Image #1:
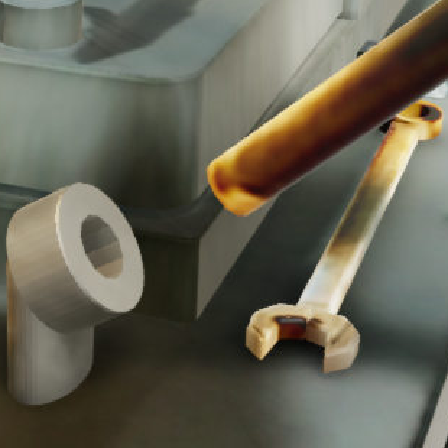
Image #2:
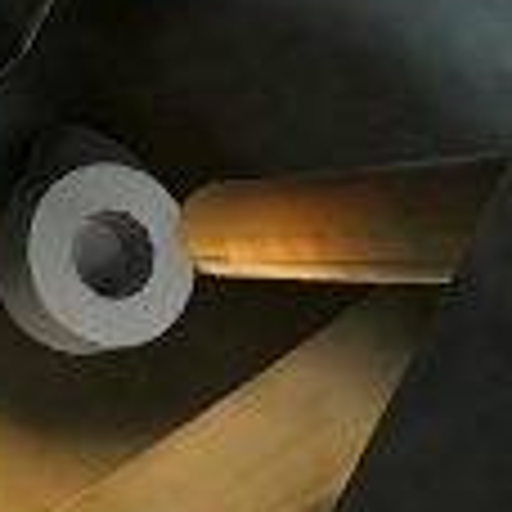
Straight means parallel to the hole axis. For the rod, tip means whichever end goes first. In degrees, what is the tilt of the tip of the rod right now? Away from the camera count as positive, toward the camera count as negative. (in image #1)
+2°
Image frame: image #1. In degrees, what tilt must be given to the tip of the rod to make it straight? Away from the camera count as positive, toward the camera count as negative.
-2°
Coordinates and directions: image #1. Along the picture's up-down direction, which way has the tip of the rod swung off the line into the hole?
Downward
